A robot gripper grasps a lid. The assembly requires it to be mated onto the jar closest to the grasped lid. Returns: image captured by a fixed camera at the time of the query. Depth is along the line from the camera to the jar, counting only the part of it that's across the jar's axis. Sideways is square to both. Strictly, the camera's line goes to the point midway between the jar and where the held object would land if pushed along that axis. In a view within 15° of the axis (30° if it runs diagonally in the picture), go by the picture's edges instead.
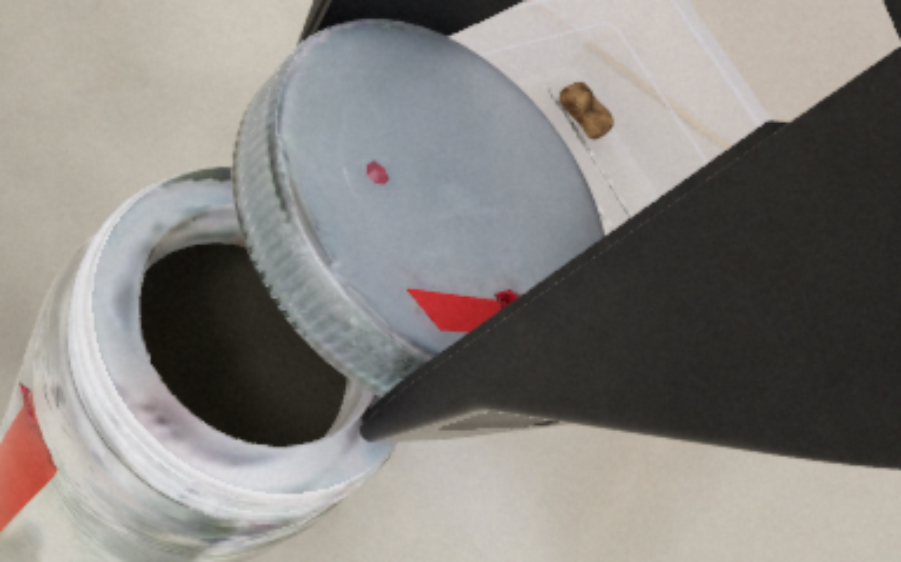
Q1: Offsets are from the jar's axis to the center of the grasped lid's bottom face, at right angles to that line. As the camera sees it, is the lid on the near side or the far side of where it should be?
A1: the far side

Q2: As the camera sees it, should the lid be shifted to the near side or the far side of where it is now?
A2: the near side

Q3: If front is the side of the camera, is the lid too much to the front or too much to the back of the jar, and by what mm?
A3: Too much to the back, 23 mm.

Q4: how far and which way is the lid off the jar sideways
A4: 4 mm right

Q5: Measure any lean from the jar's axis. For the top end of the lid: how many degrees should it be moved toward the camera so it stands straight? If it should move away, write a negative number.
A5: +5.5°

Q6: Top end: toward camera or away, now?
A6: away

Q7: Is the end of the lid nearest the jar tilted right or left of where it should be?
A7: left

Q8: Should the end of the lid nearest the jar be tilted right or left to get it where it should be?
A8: right

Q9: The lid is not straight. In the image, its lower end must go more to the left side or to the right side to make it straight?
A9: right
